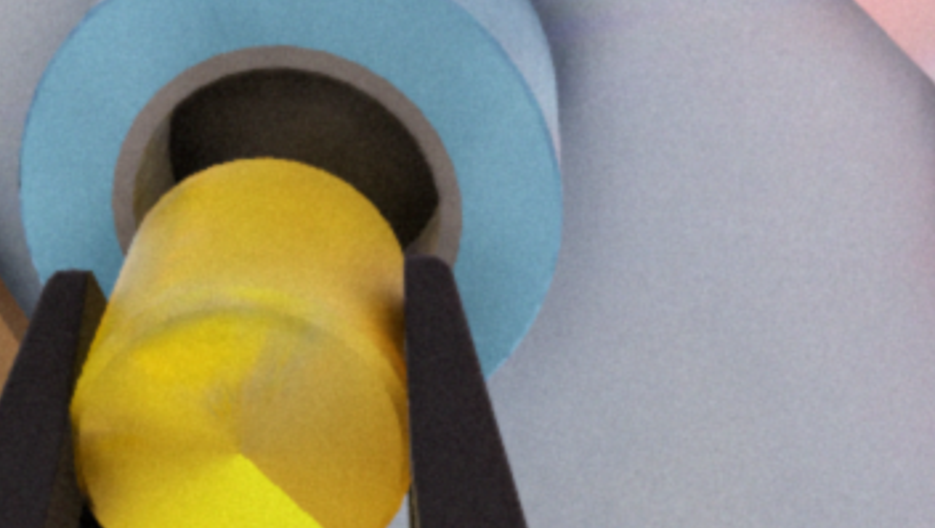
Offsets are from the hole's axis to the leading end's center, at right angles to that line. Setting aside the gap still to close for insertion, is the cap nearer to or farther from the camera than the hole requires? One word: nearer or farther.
farther
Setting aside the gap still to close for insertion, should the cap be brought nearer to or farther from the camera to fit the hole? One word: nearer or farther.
nearer
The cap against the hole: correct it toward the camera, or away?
toward the camera
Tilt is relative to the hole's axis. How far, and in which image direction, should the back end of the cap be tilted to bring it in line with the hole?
4° to the left
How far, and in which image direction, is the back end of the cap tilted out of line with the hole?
4° to the right
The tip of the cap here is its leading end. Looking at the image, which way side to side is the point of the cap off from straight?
Left
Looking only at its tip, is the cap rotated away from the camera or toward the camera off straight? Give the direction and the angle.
Away from the camera, 4°
